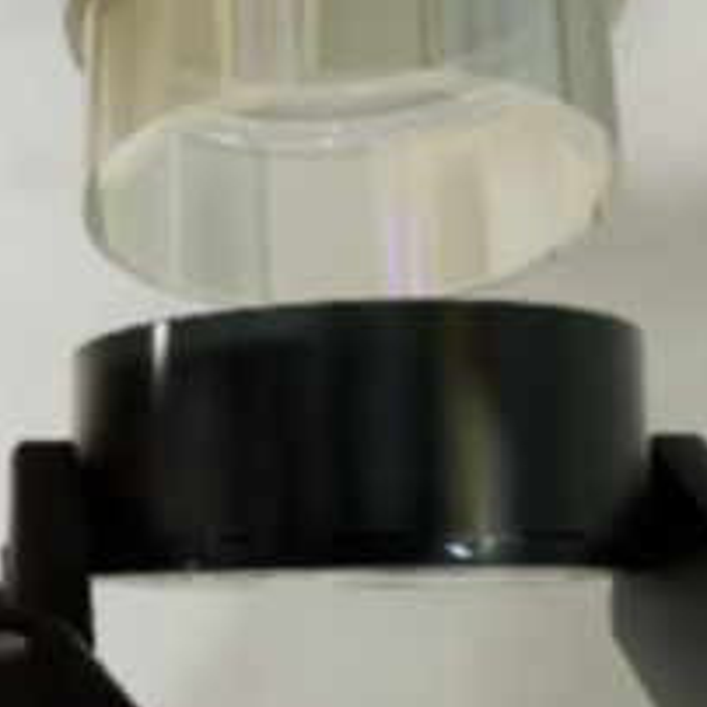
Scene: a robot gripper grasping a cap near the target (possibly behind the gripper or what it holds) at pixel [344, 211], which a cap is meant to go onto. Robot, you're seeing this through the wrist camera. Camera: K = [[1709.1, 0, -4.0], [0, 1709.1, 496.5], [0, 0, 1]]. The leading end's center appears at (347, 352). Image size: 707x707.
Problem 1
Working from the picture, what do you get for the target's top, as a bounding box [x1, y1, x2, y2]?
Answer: [96, 78, 608, 311]
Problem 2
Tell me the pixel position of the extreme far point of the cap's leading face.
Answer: (349, 390)
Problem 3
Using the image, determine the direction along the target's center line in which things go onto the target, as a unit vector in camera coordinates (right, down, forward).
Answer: [0.03, -0.95, 0.30]
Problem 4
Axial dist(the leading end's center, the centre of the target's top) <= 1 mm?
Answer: no
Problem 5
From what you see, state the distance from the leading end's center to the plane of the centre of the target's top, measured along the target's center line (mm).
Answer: 12.6
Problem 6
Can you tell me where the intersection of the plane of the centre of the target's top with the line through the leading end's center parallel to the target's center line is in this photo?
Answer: (342, 234)
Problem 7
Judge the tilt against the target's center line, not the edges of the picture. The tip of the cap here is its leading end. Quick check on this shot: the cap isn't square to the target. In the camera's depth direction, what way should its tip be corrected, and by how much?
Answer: Away from the camera, 13°
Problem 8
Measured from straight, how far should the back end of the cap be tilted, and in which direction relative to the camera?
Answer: 13°, toward the camera
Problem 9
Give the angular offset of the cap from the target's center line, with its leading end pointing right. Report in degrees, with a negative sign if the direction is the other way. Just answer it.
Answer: 1
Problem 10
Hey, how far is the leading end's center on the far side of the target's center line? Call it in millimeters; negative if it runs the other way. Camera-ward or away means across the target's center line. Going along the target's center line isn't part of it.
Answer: 5.0
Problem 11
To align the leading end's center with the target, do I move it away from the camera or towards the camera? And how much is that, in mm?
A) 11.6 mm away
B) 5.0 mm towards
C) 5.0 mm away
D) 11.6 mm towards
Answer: B
